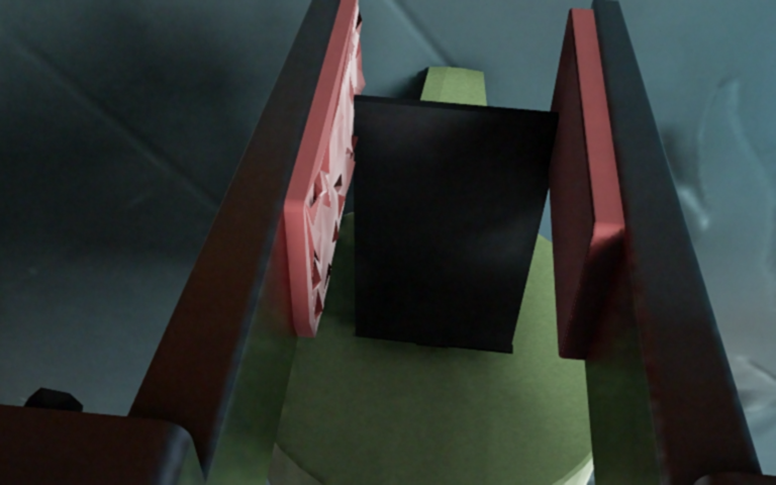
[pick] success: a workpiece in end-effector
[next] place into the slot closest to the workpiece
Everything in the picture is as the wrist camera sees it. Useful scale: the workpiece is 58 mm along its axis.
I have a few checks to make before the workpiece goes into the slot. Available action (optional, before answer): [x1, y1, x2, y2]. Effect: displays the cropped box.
[210, 0, 620, 410]
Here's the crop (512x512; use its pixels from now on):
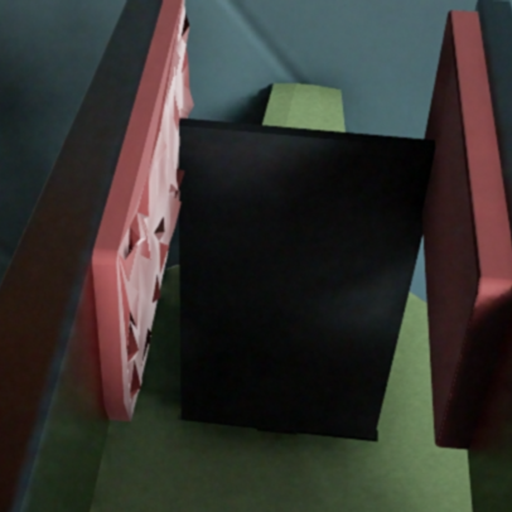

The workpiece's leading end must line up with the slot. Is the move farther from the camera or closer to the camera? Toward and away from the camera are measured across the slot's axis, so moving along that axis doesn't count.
Farther

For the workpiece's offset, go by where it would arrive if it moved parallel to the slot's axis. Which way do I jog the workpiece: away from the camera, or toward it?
away

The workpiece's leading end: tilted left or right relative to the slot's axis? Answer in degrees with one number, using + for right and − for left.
1

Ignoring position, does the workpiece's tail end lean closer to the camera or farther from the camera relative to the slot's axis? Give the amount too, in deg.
Closer, 1 degree

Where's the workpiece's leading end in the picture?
(276, 428)

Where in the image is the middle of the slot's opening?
(278, 416)

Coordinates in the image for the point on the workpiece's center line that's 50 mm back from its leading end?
(304, 177)

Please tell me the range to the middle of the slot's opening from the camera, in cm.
15.7 cm

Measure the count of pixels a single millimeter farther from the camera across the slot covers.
5.3

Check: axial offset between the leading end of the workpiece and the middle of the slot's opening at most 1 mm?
Yes

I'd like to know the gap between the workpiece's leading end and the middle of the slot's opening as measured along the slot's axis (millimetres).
0.1 mm

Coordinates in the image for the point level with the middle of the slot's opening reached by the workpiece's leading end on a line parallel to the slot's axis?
(276, 428)

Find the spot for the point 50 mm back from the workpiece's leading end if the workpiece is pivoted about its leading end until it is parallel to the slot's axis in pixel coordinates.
(310, 172)

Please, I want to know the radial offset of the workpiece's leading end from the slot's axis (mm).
2.4 mm
